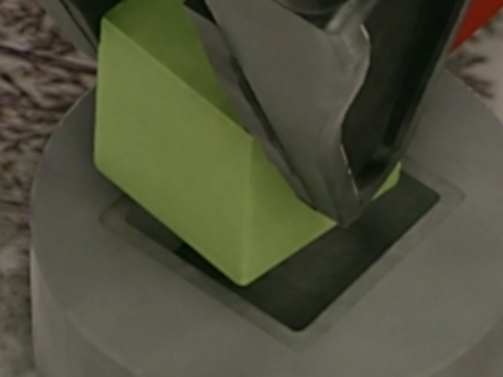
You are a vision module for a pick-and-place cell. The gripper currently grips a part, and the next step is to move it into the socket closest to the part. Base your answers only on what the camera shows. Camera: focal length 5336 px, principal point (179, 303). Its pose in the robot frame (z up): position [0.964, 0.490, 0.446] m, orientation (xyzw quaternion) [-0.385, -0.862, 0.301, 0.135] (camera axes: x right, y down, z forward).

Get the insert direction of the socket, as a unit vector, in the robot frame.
[0.00, 0.00, -1.00]

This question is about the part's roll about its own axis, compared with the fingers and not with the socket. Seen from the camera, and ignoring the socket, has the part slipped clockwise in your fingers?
Yes

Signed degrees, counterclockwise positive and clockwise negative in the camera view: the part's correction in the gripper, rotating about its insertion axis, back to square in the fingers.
6°

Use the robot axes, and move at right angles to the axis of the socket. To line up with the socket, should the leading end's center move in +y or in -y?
+y

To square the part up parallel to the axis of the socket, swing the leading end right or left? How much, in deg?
2° right

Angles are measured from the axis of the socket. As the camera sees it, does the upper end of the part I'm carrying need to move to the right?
No

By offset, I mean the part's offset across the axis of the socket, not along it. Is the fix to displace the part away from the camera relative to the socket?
No

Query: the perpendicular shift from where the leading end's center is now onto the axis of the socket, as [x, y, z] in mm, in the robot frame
[-0.3, 5.3, 0.0]

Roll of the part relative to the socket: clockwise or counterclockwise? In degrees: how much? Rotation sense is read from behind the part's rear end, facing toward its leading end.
7° clockwise

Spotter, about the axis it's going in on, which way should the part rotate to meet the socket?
Counterclockwise

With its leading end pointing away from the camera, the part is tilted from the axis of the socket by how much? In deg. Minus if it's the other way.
-3

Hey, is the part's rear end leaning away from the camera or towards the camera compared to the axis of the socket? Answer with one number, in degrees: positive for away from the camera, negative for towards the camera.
3

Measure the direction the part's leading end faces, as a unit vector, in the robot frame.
[0.06, 0.01, -1.00]

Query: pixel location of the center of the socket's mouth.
(282, 207)

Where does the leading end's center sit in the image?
(246, 176)

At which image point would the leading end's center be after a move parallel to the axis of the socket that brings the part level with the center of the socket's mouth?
(245, 184)
